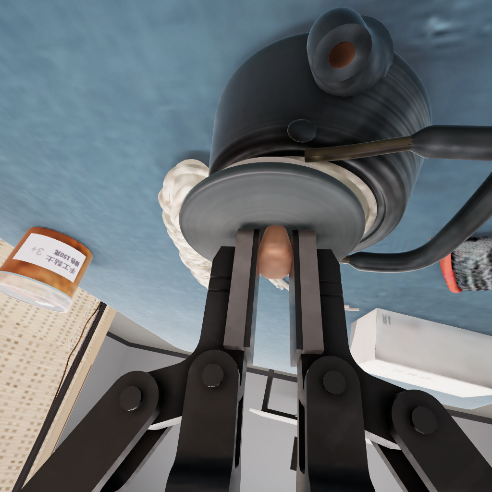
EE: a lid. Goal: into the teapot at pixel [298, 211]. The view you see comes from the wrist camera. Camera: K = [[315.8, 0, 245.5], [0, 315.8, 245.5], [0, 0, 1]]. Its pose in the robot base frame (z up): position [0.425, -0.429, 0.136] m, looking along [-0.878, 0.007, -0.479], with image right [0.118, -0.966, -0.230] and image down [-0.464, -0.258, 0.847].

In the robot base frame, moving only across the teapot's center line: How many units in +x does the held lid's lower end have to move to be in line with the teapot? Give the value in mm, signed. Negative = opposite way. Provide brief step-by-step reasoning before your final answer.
Move right ≈ 10.8 mm, along [0.10, -0.99, 0.00]
Move away from the camera ≈ 13.6 mm, along [-0.99, -0.10, 0.00]
x: 10.8 × 0.1 + 13.6 × -0.99 = -12.4 mm
Final answer: -12.4

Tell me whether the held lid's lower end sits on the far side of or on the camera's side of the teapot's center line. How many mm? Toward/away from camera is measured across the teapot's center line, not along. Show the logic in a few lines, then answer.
Leading end at (270, 207), teapot at (298, 211)
Gap along the axis ≈ 10.6 mm
Pushed straight in, it lands at (276, 184)
Its miss has a component of 21.9 px towards the camera
Scale that way ≈ 1.61 px/mm
Offset = 21.9 / 1.61 = 13.6 mm
Final answer: Camera's side, 13.6 mm

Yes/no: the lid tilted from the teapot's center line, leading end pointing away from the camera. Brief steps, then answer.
If it were straight, the lid would be seen about 53° from end-on
It's seen about 51° from end-on
Its back end leans 53 - 51 = 2° towards the camera, so its leading end points away from the camera
Final answer: Yes

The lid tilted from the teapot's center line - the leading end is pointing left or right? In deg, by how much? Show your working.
Leading end at (270, 207)
20 mm back along its center line: (268, 255)
If it were straight, that would be at (259, 254)
The difference has a component of 9.7 px right
At about 3.06 px/mm, that's 9.7 / 3.06 = 3.2 mm
Its back end leans asin(3.2 / 20) = 9° that way, so its leading end points left
Final answer: Left, 9°

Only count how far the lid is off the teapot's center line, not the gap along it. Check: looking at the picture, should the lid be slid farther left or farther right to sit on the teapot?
Farther right

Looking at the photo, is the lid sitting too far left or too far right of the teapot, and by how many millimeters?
Too far left, 10.8 mm

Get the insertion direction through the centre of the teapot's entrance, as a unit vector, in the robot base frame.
[0.00, 0.00, -1.00]

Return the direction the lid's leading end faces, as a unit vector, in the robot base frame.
[-0.06, 0.15, -0.99]

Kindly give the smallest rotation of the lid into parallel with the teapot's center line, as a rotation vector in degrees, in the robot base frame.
[-9, -3, 0]
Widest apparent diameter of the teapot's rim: 133 px
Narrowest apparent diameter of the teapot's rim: 80 px
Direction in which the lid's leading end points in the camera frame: [0.07, -0.85, 0.52]
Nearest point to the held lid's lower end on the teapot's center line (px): (294, 233)
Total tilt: 9°
